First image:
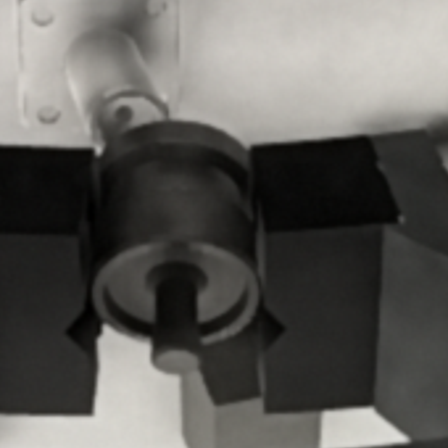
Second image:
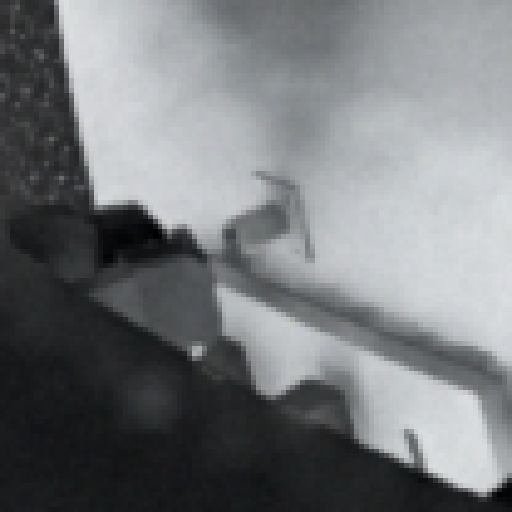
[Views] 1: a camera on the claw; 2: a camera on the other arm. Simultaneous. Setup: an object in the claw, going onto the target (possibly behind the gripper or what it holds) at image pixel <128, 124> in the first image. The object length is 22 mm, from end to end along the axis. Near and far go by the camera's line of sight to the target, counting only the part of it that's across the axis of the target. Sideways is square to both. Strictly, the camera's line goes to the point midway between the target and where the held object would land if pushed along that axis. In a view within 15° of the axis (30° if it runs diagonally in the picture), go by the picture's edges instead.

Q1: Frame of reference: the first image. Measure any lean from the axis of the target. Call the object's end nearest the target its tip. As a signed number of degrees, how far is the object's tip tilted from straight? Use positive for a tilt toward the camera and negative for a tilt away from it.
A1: +3°
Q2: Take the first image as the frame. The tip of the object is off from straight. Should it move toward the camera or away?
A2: away
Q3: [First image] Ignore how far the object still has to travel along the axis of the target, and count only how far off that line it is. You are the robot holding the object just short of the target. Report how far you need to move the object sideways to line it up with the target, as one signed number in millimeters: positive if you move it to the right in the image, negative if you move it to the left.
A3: -2 mm
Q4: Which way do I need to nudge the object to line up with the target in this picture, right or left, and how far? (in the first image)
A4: Left, 2 mm
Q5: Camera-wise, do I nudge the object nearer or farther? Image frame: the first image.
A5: nearer
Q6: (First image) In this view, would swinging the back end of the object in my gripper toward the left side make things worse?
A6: Yes
